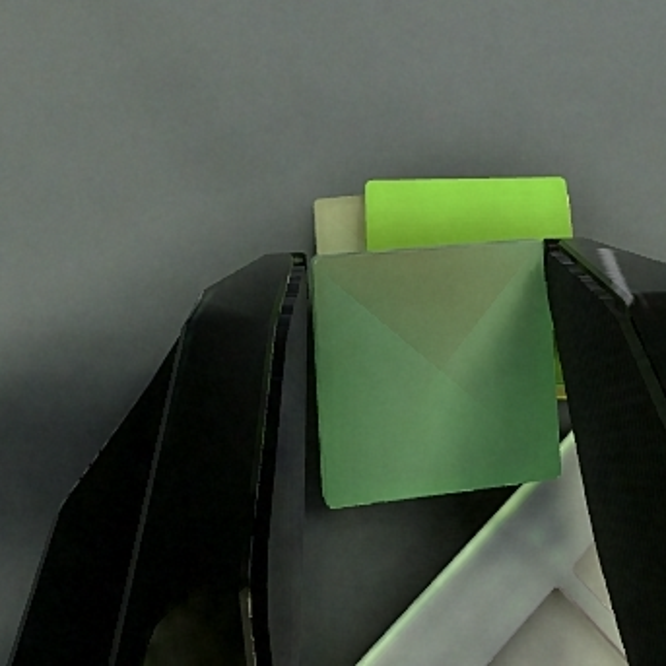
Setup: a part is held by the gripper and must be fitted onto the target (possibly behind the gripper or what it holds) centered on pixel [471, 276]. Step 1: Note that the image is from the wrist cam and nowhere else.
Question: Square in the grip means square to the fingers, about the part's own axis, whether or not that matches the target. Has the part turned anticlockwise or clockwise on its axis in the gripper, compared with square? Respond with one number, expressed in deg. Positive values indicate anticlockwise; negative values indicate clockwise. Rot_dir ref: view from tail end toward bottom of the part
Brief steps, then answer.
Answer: Across its bottom, its midline runs from [426, 246] to [439, 484]
Square in the fingers, that would run from [431, 245] to [434, 485]
So it's rolled about 3° anticlockwise
So: 3
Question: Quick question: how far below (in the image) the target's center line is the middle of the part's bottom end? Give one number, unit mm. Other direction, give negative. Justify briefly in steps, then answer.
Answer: Bottom at [432, 364], target at [471, 276]
Gap along the axis ≈ 8.8 mm
Pushed straight on, it lands at [429, 377]
Its miss has a component of 101.1 px toward the bottom of the picture
Scale that way ≈ 8.1 px/mm
Offset = 101.1 / 8.1 = 12.5 mm
So: 12.5
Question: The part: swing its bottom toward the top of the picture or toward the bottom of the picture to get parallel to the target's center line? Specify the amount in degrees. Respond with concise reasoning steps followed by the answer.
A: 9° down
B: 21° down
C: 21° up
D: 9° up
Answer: Bottom at [432, 364]
10 mm back along its center line: [457, 384]
If it were straight, that would be at [438, 347]
The difference has a component of 36.1 px toward the bottom of the picture
At about 9.9 px/mm, that's 36.1 / 9.9 = 3.6 mm
Its tail end leans asin(3.6 / 10) = 21° that way, so its bottom points toward the top of the picture
So: B
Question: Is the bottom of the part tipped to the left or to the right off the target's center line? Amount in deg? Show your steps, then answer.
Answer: Bottom at [432, 364]
10 mm back along its center line: [457, 384]
If it were straight, that would be at [438, 347]
The difference has a component of 18.6 px to the right
At about 9.7 px/mm, that's 18.6 / 9.7 = 1.9 mm
Its tail end leans asin(1.9 / 10) = 11° that way, so its bottom points to the left
So: Left, 11°
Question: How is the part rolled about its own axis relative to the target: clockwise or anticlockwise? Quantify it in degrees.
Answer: Anticlockwise, 4°
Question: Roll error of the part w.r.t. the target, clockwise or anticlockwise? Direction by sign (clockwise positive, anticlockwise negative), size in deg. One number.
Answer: -4
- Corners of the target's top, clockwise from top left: [363, 178], [566, 175], [589, 383], [366, 388]
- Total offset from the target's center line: 13.7 mm
